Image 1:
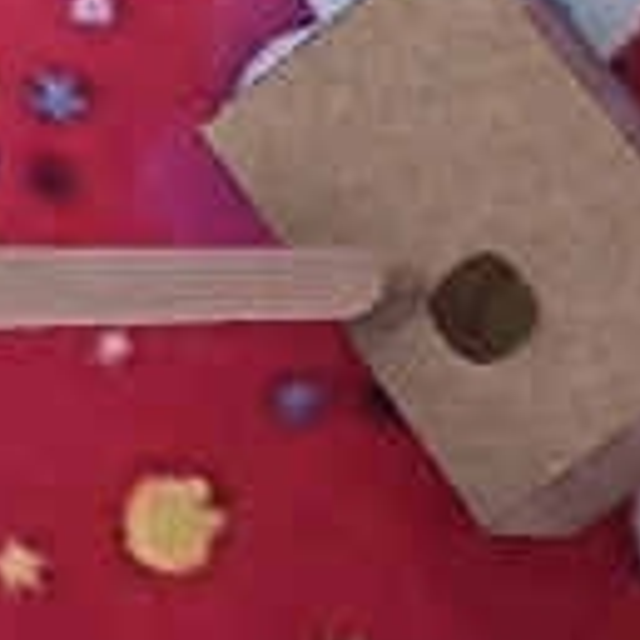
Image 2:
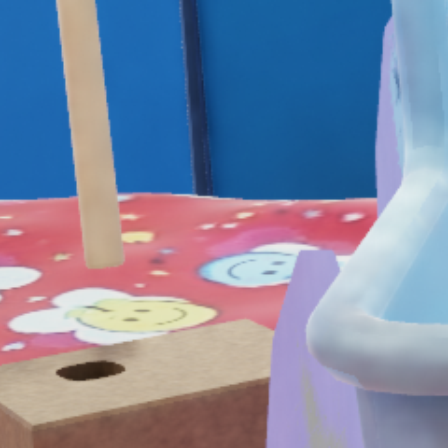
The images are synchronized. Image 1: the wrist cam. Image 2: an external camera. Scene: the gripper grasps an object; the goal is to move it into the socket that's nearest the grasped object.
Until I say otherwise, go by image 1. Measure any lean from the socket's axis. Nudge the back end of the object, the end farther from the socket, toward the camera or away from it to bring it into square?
Toward the camera

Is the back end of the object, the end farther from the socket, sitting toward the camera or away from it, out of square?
Away from it

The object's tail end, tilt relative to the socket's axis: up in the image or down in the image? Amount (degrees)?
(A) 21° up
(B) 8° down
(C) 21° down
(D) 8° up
B

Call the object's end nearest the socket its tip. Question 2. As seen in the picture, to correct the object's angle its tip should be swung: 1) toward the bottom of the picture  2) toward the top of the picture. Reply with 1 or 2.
1

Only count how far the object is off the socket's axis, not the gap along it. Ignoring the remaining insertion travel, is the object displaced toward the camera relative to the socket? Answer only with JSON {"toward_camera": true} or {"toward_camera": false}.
{"toward_camera": false}

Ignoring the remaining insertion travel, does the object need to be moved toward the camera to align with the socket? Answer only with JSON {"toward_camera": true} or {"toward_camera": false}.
{"toward_camera": true}
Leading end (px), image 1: x=357, y=282
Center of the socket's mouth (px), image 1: x=483, y=308
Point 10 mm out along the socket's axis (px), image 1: x=448, y=298
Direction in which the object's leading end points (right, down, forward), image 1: [0.65, 0.08, 0.75]
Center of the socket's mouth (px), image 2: x=90, y=370
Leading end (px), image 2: x=105, y=267
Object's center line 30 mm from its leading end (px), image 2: x=79, y=34
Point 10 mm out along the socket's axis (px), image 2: x=84, y=291
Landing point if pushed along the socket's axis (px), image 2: x=112, y=355
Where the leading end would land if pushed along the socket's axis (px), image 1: x=400, y=295
